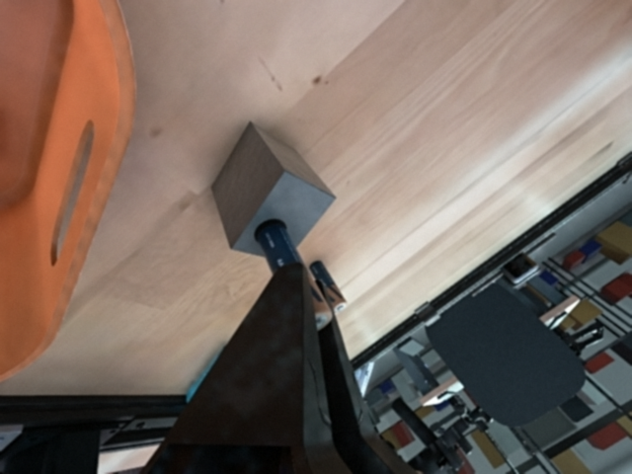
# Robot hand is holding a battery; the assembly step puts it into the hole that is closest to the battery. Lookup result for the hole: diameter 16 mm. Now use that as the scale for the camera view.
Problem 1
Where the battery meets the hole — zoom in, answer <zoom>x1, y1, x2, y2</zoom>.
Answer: <zoom>200, 200, 300, 300</zoom>
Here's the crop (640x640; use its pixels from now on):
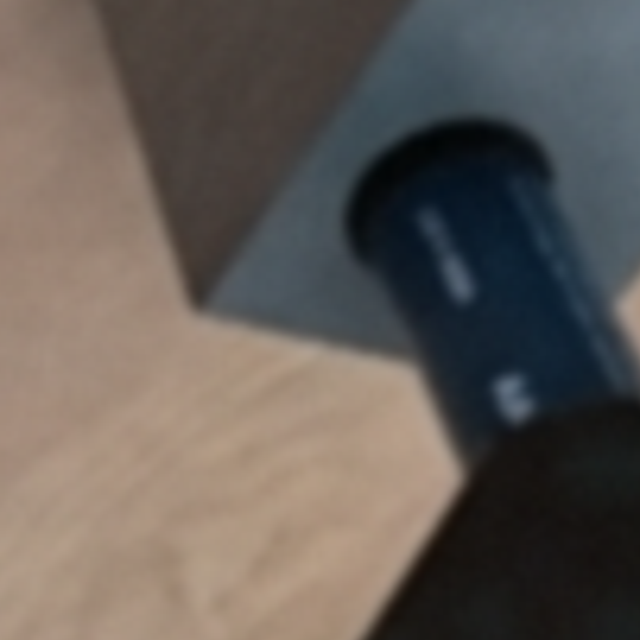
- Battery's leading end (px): (460, 225)
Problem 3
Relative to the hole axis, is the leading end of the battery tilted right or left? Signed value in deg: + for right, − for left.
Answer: 0
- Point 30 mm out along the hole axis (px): (600, 510)
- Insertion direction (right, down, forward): [-0.42, -0.64, 0.65]
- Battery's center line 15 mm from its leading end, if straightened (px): (529, 366)
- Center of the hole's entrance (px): (451, 205)
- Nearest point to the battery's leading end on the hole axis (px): (453, 210)
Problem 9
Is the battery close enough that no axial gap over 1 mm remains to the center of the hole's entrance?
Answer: Yes
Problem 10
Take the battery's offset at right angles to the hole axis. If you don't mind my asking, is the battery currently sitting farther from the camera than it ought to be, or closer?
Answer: farther
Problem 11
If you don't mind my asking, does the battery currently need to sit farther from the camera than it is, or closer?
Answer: closer
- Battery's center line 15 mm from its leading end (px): (529, 366)
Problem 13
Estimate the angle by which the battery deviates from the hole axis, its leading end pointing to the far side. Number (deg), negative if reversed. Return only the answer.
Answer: 0
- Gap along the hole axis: 0.06 cm
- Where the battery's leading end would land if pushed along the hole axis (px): (458, 220)
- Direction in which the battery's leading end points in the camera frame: [-0.41, -0.64, 0.64]
